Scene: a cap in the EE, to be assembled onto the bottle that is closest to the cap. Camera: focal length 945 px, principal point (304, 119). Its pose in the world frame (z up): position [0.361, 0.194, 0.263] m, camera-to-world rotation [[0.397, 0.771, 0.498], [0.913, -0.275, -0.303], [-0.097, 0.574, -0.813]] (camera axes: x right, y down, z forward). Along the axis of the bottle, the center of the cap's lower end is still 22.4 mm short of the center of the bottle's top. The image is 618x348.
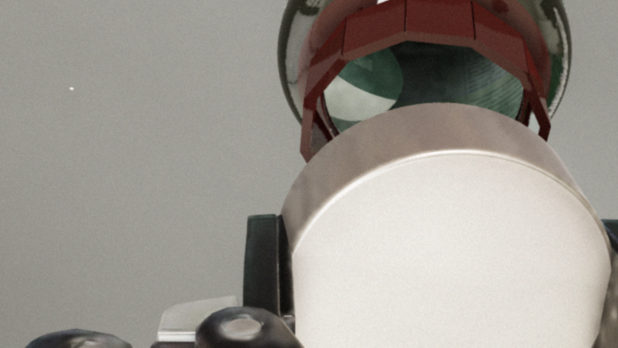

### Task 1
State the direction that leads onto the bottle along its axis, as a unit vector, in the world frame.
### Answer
[0.00, 0.00, -1.00]

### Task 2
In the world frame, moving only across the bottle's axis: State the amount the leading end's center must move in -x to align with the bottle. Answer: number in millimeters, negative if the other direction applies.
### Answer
6.1

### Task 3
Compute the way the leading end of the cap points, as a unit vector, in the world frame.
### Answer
[0.10, -0.20, -0.97]

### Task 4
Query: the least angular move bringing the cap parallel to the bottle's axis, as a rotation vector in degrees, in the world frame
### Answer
[11, 6, 0]

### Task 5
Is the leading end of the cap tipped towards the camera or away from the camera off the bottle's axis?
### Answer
away

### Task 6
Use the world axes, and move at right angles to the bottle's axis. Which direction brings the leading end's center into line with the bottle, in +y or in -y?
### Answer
+y

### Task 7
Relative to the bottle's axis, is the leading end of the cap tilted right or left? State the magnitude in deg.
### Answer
left, 9°

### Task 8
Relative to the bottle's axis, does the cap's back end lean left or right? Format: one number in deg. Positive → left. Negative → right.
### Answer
-9

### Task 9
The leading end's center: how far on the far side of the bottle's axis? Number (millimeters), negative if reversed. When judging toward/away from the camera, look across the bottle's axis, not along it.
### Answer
6.1

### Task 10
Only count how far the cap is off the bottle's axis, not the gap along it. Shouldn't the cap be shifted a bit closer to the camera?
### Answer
Yes
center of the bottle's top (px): (422, 139)
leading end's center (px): (428, 241)
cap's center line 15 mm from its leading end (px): (443, 291)
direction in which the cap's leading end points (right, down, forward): [-0.04, -0.42, 0.90]
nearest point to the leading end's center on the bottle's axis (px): (423, 215)
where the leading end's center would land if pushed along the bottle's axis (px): (427, 164)
